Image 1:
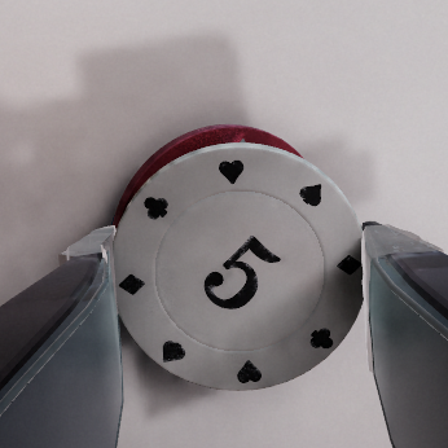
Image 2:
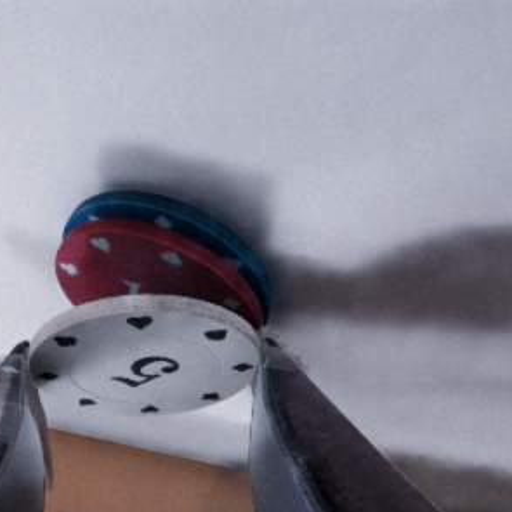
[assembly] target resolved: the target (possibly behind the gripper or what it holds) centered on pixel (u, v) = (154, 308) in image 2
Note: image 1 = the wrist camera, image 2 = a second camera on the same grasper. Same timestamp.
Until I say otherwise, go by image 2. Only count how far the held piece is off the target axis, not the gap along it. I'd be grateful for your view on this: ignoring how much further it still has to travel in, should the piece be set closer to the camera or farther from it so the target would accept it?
farther
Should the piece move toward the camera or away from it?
away
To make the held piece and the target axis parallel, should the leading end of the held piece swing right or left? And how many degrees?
23° right
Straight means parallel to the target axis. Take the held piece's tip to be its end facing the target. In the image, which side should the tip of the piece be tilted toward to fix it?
Right
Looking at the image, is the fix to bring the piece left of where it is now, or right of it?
The fix is to bring it left.
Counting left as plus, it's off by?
-2.2 mm
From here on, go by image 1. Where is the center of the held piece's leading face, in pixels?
(239,265)
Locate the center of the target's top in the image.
(228,240)
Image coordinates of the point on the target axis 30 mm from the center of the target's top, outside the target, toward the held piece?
(321,308)
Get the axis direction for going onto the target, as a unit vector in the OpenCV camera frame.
[-0.42, -0.15, 0.89]
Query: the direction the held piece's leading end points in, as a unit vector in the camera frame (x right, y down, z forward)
[-0.02, -0.18, 0.98]
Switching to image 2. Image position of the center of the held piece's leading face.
(145,356)
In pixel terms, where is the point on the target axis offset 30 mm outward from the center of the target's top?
(83,458)
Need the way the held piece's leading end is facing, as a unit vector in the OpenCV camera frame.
[-0.05, -0.90, 0.44]
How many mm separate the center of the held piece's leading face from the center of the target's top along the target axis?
9.8 mm
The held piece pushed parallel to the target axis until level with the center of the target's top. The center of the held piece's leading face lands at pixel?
(166,311)
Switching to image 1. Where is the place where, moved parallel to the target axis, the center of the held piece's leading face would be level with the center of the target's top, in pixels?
(215,247)
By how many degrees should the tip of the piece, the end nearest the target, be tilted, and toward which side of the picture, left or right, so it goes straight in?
24° to the left
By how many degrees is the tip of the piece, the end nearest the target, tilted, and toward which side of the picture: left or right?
24° to the right
